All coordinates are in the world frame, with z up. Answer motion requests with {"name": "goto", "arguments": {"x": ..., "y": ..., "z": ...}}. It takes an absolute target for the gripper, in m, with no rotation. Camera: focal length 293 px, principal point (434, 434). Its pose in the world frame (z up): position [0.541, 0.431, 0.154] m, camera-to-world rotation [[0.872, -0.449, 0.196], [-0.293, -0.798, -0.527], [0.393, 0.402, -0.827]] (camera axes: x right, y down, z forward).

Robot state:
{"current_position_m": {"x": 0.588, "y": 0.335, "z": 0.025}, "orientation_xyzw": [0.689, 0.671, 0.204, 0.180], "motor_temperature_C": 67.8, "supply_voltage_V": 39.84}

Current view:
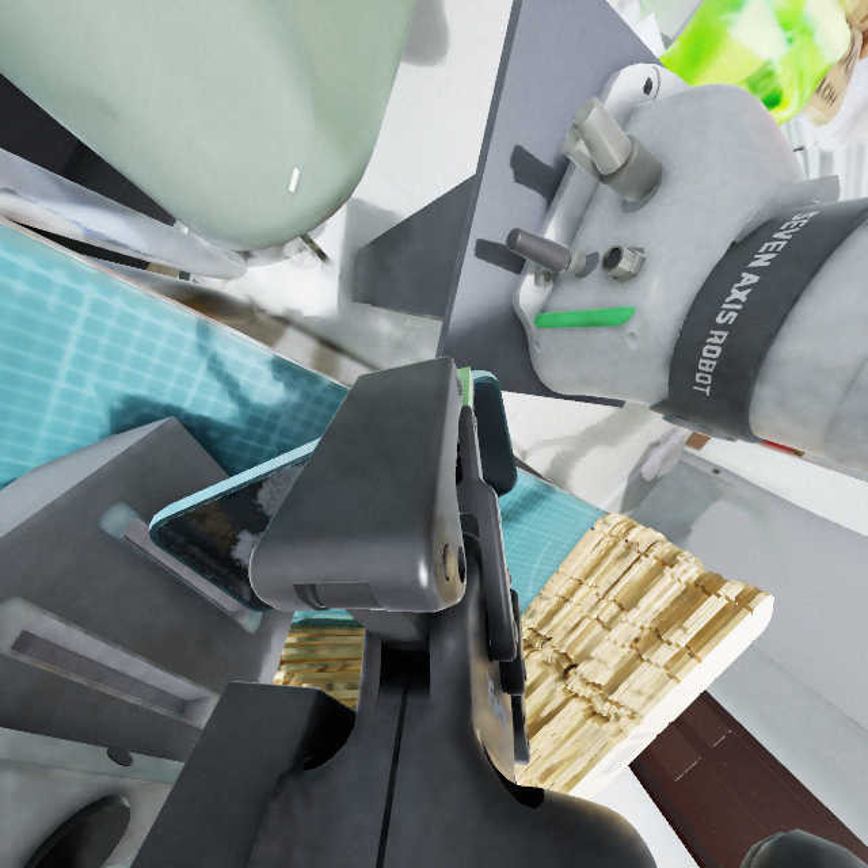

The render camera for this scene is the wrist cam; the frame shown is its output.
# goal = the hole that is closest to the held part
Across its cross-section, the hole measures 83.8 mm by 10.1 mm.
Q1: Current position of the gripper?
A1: {"x": 0.588, "y": 0.335, "z": 0.025}
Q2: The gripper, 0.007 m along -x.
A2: {"name": "goto", "arguments": {"x": 0.581, "y": 0.335, "z": 0.025}}
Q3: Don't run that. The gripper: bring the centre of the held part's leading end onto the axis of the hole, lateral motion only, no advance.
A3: {"name": "goto", "arguments": {"x": 0.589, "y": 0.332, "z": 0.023}}
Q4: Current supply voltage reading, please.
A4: 39.84 V
